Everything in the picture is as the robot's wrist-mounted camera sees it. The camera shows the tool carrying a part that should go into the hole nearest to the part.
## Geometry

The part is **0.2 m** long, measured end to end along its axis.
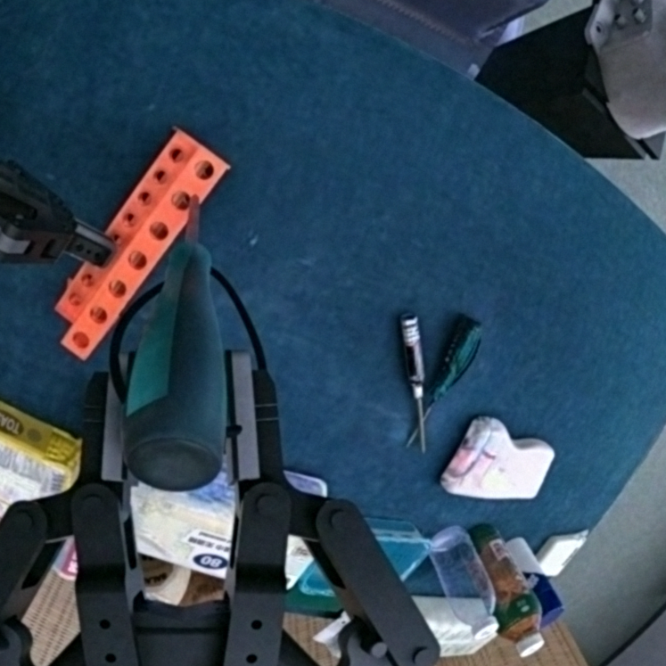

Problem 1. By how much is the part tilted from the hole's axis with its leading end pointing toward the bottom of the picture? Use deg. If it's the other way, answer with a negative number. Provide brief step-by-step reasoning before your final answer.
Leading end at (195, 195)
50 mm back along its center line: (192, 223)
If it were straight, that would be at (186, 200)
The difference has a component of 23.6 px toward the bottom of the picture
At about 1.95 px/mm, that's 23.6 / 1.95 = 12.1 mm
Its rear end leans asin(12.1 / 50) = 14° that way, so its leading end points toward the top of the picture
Answer: -14
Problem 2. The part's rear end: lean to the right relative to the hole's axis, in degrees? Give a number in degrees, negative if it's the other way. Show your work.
Leading end at (195, 195)
50 mm back along its center line: (192, 223)
If it were straight, that would be at (186, 200)
The difference has a component of 6.4 px to the right
At about 1.95 px/mm, that's 6.4 / 1.95 = 3.3 mm
Its rear end leans asin(3.3 / 50) = 4° that way, so its leading end points to the left
Answer: 4
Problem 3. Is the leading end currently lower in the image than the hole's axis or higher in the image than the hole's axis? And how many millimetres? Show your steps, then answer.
Leading end at (195, 195), hole at (203, 170)
Gap along the axis ≈ 12.6 mm
Pushed straight in, it lands at (196, 194)
Its miss has a component of 24.1 px toward the bottom of the picture
Scale that way ≈ 1.54 px/mm
Offset = 24.1 / 1.54 = 15.6 mm
Answer: Lower, 15.6 mm
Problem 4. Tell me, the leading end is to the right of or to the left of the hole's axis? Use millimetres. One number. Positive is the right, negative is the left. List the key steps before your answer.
Leading end at (195, 195), hole at (203, 170)
Gap along the axis ≈ 12.6 mm
Pushed straight in, it lands at (196, 194)
Its miss has a component of 7.0 px to the left
Scale that way ≈ 1.54 px/mm
Offset = 7.0 / 1.54 = 4.5 mm
Answer: -4.5
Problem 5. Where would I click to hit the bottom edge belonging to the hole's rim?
(203, 179)
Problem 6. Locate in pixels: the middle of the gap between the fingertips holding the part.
(180, 382)
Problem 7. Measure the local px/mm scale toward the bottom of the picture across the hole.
1.5
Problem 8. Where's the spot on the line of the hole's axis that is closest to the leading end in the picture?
(202, 170)
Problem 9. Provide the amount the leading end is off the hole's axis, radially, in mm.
16.3 mm
